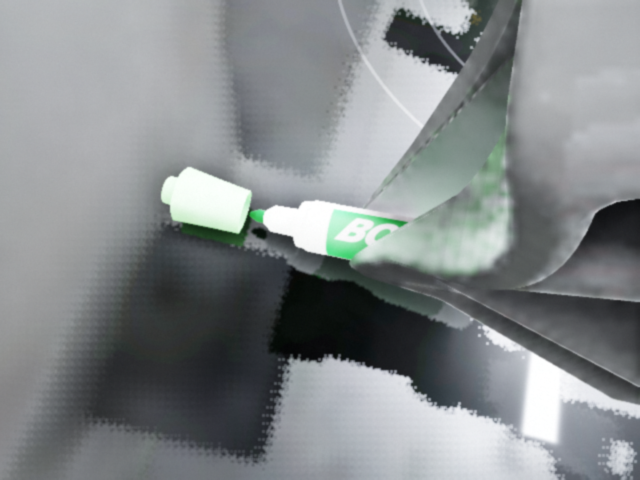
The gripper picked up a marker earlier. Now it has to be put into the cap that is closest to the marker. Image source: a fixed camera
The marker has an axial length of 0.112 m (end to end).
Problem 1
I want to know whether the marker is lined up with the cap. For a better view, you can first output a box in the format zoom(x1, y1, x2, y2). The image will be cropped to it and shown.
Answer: zoom(210, 150, 340, 280)
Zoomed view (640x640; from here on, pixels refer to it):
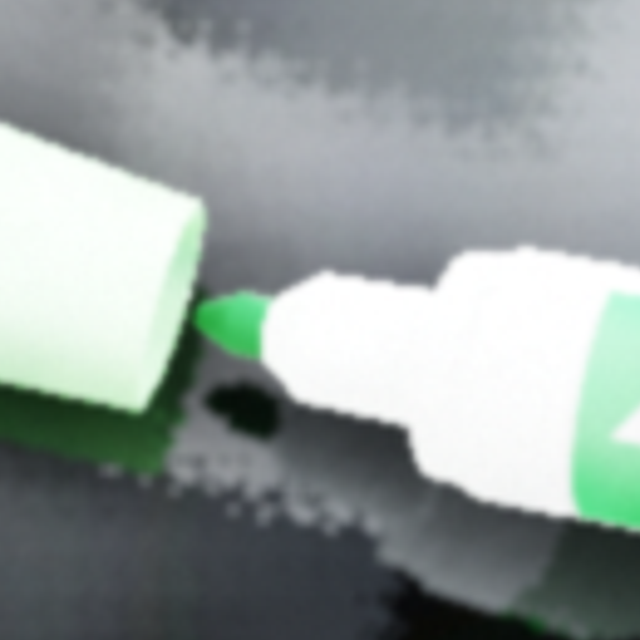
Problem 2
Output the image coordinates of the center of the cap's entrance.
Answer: [170, 306]
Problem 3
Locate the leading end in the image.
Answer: [198, 315]
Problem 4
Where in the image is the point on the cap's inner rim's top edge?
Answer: [198, 210]
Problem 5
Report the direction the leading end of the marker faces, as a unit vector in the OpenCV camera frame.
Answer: [-0.95, -0.19, 0.24]
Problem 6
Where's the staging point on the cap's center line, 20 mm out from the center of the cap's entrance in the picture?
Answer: [439, 386]
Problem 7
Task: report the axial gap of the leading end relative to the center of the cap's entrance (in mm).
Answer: 2.1
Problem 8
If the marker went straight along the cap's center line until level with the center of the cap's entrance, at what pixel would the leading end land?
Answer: [169, 307]
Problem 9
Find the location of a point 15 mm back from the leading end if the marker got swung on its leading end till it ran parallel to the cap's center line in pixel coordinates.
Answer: [400, 375]
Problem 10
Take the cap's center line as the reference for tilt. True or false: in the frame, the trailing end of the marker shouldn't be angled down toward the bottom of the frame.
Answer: False
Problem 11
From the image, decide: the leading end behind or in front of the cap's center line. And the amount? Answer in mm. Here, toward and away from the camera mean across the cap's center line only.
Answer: Unclear from this view: somewhere between 3.0 mm in front and 8.0 mm behind. I'd look again from closer, or from another side.
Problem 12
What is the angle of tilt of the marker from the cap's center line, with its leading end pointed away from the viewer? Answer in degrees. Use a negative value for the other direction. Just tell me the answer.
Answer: 17
